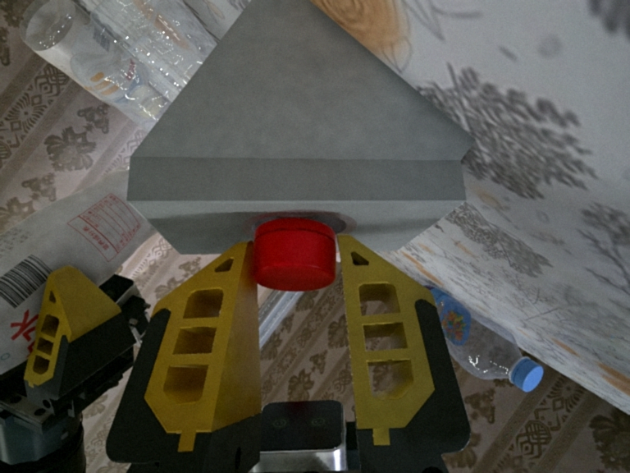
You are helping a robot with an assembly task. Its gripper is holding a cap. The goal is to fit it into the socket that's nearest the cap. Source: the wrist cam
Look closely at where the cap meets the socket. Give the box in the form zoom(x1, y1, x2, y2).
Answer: zoom(180, 160, 360, 340)
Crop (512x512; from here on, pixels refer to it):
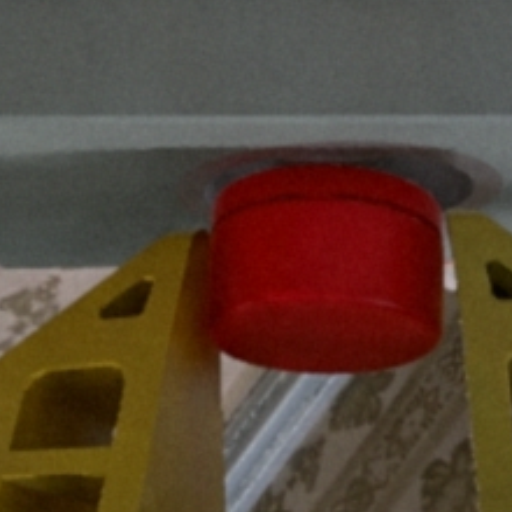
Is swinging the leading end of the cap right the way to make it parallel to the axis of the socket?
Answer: no
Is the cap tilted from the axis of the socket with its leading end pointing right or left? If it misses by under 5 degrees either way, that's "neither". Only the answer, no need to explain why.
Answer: neither
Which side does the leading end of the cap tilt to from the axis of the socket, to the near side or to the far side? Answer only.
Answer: far side
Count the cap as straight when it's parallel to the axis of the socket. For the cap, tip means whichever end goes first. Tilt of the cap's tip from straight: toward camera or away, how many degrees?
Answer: Away, 10°
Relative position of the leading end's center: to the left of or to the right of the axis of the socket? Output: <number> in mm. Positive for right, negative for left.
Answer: -2
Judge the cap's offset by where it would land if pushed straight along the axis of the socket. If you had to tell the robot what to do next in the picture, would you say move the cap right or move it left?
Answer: I'd say move it right.
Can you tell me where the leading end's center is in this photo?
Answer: (326, 216)
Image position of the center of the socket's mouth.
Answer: (338, 194)
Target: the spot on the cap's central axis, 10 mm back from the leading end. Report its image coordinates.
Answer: (324, 290)
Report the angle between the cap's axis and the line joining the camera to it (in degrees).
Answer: 65 degrees
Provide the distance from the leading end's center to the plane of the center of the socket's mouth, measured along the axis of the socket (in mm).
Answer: 3 mm
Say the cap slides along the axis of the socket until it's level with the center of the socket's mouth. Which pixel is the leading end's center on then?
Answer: (326, 196)
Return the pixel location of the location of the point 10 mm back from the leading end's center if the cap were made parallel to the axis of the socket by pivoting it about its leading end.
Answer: (329, 293)
